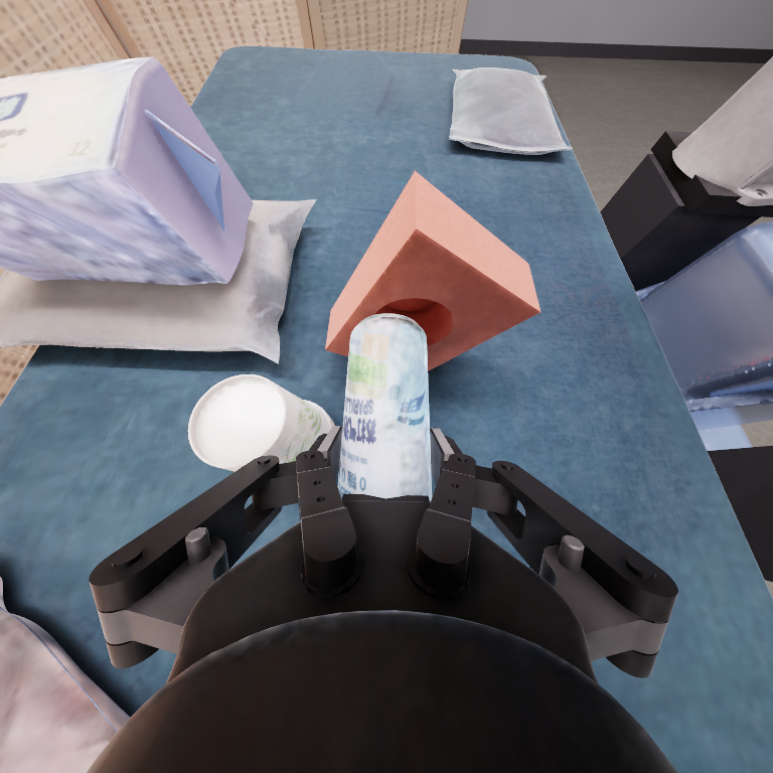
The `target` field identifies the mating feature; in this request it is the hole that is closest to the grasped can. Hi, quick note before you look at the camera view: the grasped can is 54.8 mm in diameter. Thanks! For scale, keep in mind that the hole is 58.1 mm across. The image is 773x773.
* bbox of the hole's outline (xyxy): [371, 298, 454, 348]
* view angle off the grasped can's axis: 58°

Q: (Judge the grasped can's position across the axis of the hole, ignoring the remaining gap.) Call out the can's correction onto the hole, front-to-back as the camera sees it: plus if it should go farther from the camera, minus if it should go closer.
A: -5.2 mm
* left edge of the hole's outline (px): (371, 327)
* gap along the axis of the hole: 1.2 mm
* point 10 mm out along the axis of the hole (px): (411, 339)
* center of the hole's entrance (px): (411, 327)
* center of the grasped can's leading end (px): (388, 332)
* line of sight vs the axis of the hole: 55°
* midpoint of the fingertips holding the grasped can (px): (385, 443)

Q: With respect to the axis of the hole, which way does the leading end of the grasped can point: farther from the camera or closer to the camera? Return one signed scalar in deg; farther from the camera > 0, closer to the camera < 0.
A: -2

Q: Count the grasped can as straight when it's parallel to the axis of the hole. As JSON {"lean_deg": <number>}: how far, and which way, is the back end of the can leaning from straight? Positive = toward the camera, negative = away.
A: {"lean_deg": -2}
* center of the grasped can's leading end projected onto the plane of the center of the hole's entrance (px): (388, 331)

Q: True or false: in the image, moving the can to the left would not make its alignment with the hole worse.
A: False
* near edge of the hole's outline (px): (414, 298)
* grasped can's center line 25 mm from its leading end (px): (387, 364)
